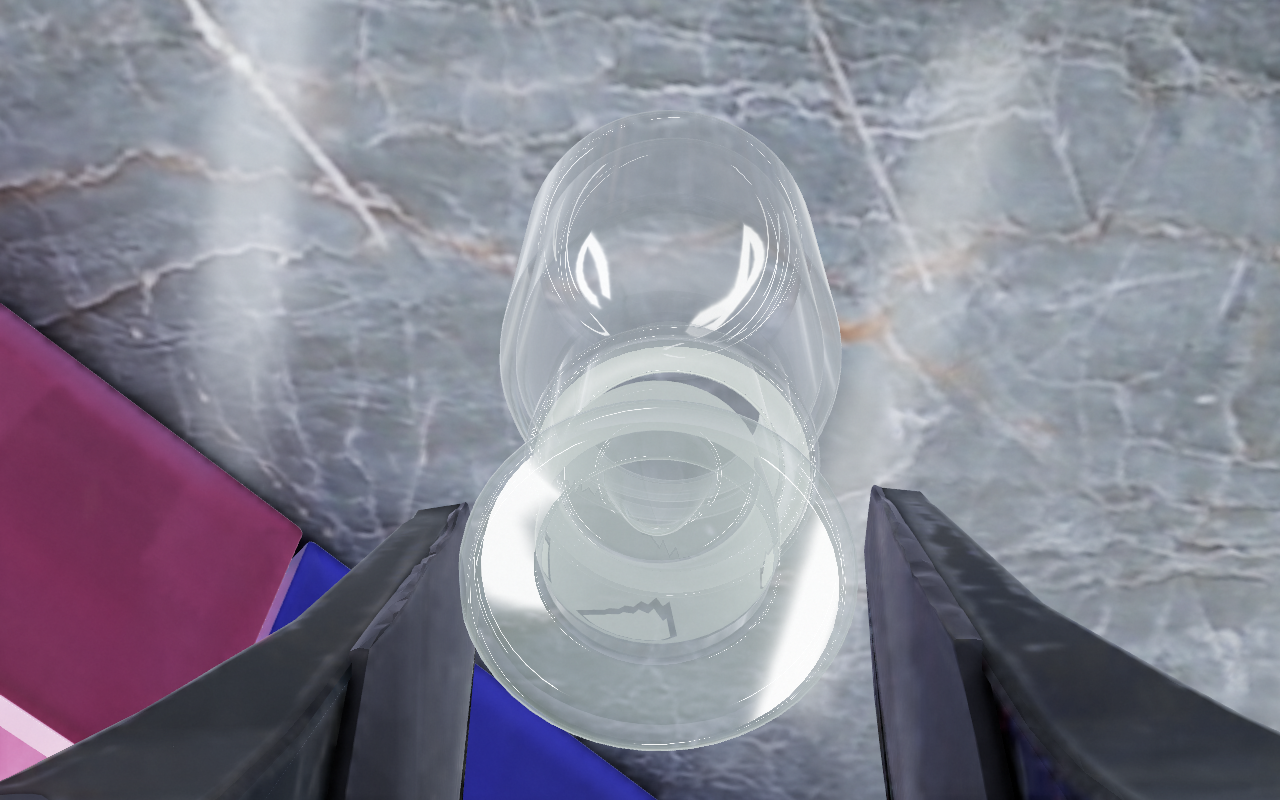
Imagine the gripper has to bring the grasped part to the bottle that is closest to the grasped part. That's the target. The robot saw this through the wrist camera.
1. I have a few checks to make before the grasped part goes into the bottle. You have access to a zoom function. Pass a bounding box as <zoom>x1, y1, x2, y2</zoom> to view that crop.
<zoom>370, 210, 810, 650</zoom>
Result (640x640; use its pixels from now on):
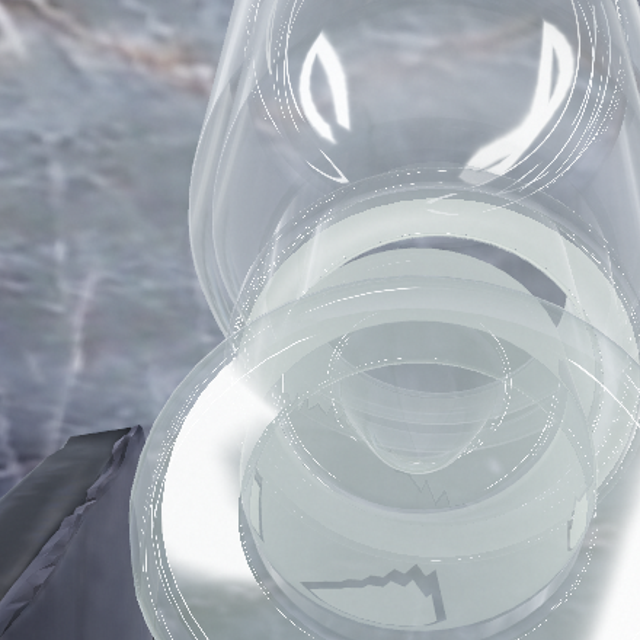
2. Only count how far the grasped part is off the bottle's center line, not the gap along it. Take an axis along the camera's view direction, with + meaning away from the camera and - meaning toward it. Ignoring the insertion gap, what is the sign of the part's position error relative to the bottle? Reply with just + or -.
-
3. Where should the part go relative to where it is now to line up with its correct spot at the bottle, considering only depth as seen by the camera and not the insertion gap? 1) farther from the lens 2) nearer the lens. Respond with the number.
1
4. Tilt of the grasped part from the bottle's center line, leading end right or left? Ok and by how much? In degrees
0.3° left
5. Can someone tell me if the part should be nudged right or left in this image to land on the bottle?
It should be nudged right.
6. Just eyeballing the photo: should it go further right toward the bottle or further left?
It should go further right.
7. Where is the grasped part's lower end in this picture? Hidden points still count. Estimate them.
(418, 384)
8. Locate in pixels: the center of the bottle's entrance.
(439, 383)
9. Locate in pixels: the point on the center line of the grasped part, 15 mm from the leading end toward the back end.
(418, 488)
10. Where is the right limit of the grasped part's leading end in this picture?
(570, 384)
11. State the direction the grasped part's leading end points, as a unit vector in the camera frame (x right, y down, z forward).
[0.01, -0.43, 0.91]
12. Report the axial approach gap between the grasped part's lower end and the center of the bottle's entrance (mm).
8.3
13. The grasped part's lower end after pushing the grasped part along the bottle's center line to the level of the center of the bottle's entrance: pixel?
(418, 335)
